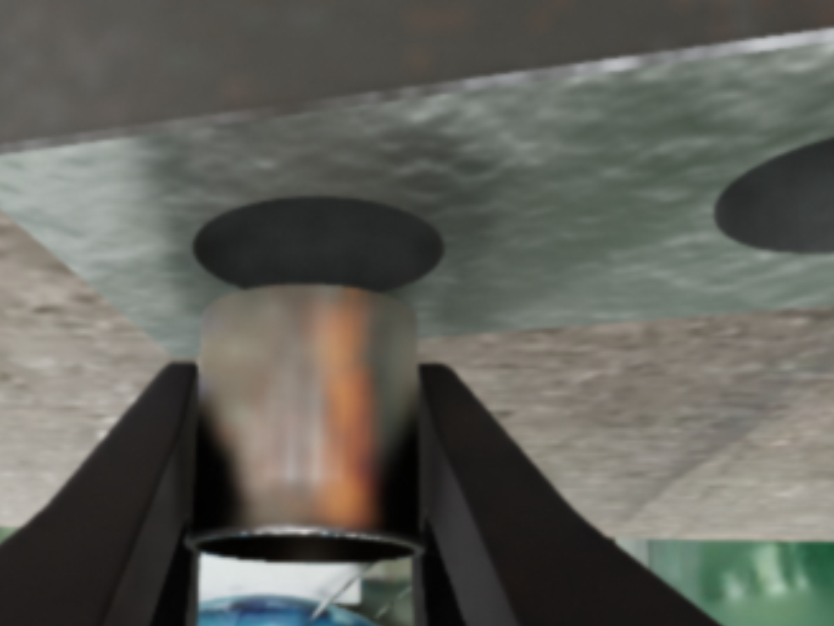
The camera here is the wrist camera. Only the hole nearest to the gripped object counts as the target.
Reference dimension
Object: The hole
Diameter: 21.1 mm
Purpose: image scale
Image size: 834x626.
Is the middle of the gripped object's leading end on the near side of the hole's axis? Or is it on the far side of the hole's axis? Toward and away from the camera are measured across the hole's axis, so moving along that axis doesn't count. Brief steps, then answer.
Leading end at (309, 319), hole at (318, 252)
Gap along the axis ≈ 3.3 mm
Pushed straight in, it lands at (310, 284)
Its miss has a component of 32.2 px to the far side
Scale that way ≈ 4.52 px/mm
Offset = 32.2 / 4.52 = 7.1 mm
Answer: far side
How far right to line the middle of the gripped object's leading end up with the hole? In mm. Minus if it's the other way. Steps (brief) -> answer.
Leading end at (309, 319), hole at (318, 252)
Gap along the axis ≈ 3.3 mm
Pushed straight in, it lands at (310, 284)
Its miss has a component of 7.4 px left
Scale that way ≈ 11.51 px/mm
Offset = 7.4 / 11.51 = 0.6 mm
Answer: +0.6
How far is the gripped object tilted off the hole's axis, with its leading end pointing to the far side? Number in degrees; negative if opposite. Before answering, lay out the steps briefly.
If it were straight, the gripped object would be seen about 69° from end-on
It's seen about 72° from end-on
Its rear end leans 72 - 69 = 3° to the far side, so its leading end points to the near side
Answer: -3
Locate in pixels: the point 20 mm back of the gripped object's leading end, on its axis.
(305, 545)
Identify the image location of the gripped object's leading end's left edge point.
(202, 317)
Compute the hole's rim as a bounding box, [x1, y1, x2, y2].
[193, 196, 444, 299]
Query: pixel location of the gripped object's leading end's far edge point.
(309, 350)
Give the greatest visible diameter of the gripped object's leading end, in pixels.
215 px
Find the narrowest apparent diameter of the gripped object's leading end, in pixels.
66 px
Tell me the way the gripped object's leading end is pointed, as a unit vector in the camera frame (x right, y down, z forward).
[0.03, -0.96, 0.27]
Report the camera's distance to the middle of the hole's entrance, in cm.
10.2 cm
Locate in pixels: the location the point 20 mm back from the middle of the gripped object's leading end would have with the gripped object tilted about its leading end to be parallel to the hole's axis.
(307, 543)
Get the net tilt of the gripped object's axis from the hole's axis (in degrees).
3°
